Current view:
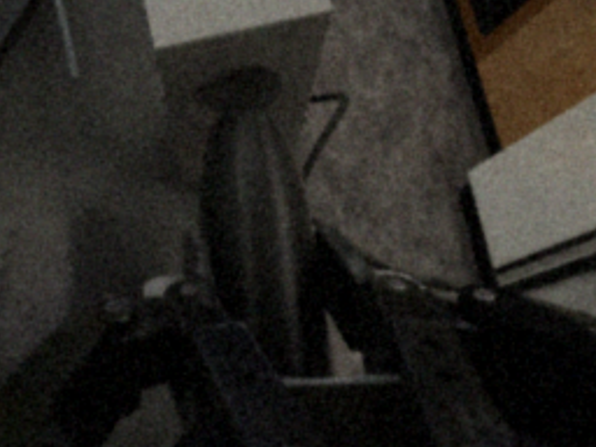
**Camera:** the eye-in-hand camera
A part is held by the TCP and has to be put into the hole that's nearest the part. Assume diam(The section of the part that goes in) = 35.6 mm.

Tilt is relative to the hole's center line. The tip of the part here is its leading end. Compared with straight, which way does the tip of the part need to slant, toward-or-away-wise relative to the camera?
Away from the camera
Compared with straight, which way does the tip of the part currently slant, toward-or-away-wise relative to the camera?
Toward the camera
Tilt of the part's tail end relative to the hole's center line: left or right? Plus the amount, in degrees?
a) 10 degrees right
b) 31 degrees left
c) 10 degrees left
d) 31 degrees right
c
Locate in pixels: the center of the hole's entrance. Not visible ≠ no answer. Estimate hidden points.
(235, 97)
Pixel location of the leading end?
(243, 122)
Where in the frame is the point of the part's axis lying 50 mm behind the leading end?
(257, 255)
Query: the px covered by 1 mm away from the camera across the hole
1.4
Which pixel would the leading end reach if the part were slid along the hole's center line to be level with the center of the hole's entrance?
(235, 97)
